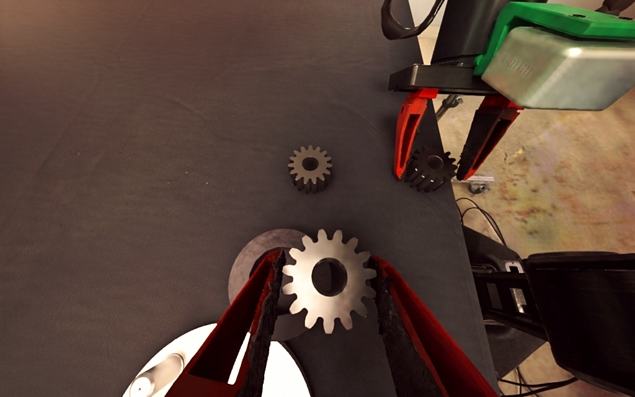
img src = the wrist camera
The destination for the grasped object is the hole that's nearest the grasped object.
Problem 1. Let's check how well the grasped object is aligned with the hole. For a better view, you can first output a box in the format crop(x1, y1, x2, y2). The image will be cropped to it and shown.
crop(170, 117, 450, 397)
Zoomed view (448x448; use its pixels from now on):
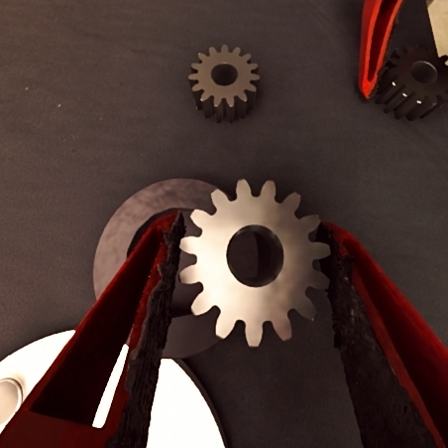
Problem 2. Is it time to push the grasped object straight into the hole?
Not yet. Move the grasped object 30.1 mm to the left and 2.6 mm toward the bottom of the picture. Then push it straight in.
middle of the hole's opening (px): (176, 259)
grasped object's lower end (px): (249, 253)
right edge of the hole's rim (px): (227, 259)
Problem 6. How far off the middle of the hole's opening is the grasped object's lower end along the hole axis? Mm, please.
Can't tell exactly from nearly end-on: about 24 to 39 mm. A look from the side would settle it.
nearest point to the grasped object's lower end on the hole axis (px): (163, 261)
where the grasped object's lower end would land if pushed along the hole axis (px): (246, 252)
